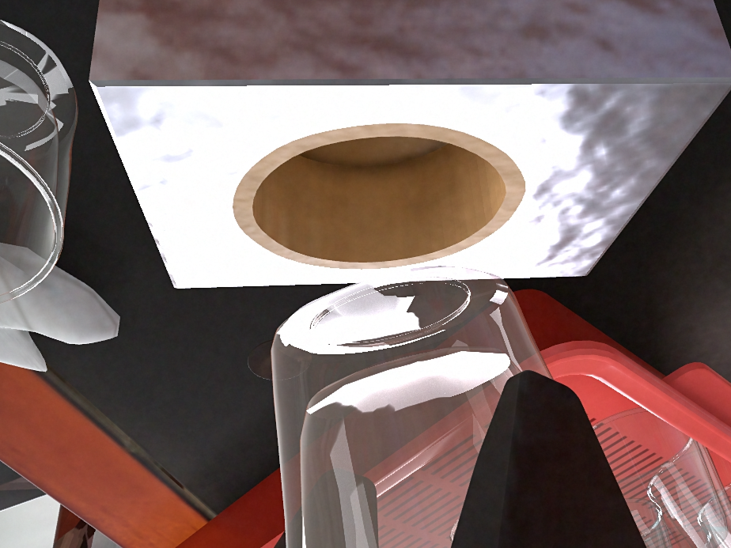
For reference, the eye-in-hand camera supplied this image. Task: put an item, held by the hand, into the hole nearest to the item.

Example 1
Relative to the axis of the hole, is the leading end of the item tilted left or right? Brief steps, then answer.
Leading end at (393, 310)
30 mm back along its center line: (431, 472)
If it were straight, that would be at (407, 474)
The difference has a component of 24.6 px right
At about 5.88 px/mm, that's 24.6 / 5.88 = 4.2 mm
Its back end leans asin(4.2 / 30) = 8° that way, so its leading end points left
Answer: Left
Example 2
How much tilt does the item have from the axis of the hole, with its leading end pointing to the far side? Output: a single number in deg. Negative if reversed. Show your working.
If it were straight, the item would be seen about 68° from end-on
It's seen about 71° from end-on
Its back end leans 71 - 68 = 3° to the far side, so its leading end points to the near side
Answer: -3
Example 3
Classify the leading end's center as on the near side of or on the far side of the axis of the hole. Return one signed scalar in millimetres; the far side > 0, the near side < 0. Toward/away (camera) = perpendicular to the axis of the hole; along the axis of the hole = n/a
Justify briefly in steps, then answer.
Leading end at (393, 310), hole at (379, 208)
Gap along the axis ≈ 29.6 mm
Pushed straight in, it lands at (382, 175)
Its miss has a component of 32.3 px to the near side
Scale that way ≈ 2.39 px/mm
Offset = 32.3 / 2.39 = 13.5 mm
Answer: -13.5
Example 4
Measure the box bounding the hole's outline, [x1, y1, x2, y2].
[252, 136, 506, 262]
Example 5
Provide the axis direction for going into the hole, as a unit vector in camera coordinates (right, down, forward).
[-0.07, -0.89, 0.45]
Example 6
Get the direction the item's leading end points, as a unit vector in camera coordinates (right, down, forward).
[-0.20, -0.89, 0.42]
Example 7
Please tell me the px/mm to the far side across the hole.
2.2
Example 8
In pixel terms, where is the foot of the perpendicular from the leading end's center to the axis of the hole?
(388, 335)
